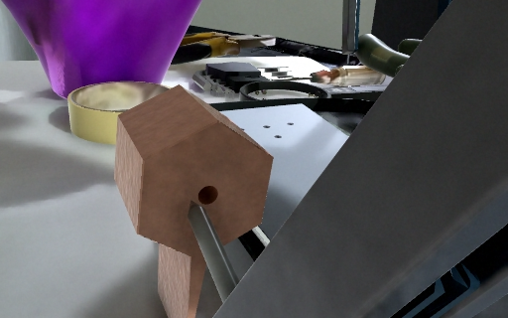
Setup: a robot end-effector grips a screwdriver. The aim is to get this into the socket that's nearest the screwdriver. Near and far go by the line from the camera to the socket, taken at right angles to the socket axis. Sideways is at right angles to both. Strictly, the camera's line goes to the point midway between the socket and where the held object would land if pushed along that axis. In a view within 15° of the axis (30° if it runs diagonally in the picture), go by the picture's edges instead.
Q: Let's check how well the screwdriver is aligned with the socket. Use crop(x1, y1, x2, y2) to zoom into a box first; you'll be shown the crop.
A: crop(130, 160, 240, 270)
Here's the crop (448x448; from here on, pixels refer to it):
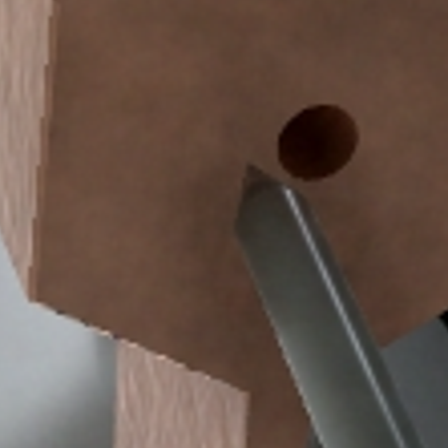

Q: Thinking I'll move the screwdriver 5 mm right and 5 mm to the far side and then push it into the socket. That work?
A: No. Swing the screwdriver's tail end 6.6 deg right and 6.2 deg to the near side, pivoting on its leading end. Then make that move, and push it straight in.

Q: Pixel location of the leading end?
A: [247, 161]

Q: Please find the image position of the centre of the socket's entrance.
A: [317, 142]

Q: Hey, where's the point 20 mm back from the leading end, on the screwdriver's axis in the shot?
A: [327, 347]

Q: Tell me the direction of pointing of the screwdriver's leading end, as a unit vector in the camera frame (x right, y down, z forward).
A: [-0.36, -0.53, 0.77]

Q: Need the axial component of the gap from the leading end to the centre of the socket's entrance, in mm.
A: 4 mm

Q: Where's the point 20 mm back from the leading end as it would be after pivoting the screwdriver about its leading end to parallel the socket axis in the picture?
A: [343, 306]

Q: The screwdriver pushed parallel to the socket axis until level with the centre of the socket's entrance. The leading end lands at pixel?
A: [229, 135]

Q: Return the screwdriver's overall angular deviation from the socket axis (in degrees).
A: 9.1 deg
